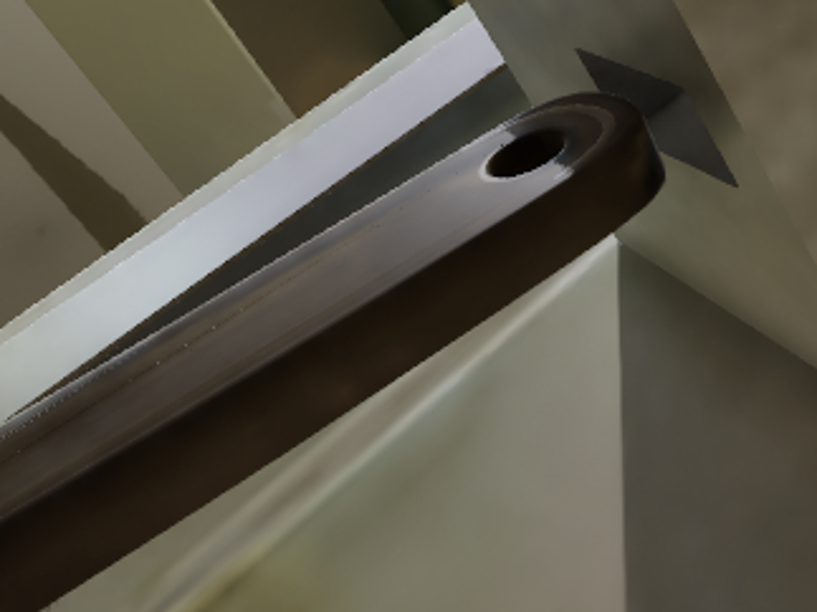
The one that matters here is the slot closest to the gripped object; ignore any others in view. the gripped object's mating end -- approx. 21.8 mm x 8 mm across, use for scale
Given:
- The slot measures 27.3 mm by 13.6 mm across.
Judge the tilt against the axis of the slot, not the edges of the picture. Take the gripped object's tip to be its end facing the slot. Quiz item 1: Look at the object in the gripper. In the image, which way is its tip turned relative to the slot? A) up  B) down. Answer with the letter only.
B
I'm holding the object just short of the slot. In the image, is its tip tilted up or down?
Down
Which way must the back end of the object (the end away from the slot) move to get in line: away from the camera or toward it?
Away from the camera
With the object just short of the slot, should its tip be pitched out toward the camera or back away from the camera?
Out toward the camera
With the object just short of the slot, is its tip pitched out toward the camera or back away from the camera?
Back away from the camera
